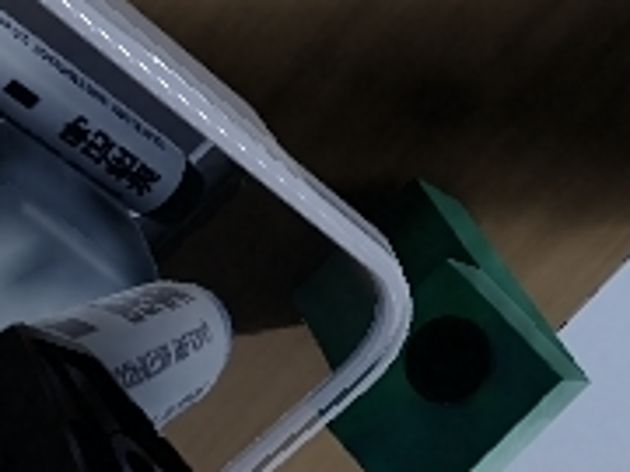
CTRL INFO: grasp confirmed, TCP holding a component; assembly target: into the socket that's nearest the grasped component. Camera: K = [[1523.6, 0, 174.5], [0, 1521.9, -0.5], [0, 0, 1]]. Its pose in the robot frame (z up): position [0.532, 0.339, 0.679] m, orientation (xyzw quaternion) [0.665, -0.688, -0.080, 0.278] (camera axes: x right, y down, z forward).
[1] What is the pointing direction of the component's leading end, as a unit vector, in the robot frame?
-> [-0.54, -0.49, -0.69]
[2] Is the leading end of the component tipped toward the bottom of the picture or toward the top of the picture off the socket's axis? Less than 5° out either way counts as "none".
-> Up
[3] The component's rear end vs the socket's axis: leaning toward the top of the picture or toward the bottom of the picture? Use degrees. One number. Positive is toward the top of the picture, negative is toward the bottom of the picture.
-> -9
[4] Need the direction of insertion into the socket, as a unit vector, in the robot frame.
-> [-0.62, -0.61, -0.50]
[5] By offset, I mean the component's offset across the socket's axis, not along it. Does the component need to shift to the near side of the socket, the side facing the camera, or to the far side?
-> near
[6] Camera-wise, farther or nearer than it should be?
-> Farther
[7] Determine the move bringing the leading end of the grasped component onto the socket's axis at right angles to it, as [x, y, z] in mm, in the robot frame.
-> [2.0, -2.7, 0.8]
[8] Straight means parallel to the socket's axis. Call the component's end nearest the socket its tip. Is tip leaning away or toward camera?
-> away
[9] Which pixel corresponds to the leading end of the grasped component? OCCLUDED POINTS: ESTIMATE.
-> (177,339)
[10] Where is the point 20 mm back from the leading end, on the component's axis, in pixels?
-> (133,361)
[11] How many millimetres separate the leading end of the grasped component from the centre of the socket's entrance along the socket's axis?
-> Unclear from this far: probably 107 to 139 mm. A closer look would settle it.
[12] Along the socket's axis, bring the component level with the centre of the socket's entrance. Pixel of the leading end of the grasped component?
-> (431,366)
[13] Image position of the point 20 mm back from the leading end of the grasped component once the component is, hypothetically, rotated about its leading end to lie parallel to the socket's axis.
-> (105,331)
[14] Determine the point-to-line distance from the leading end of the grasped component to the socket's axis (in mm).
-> 3.5 mm
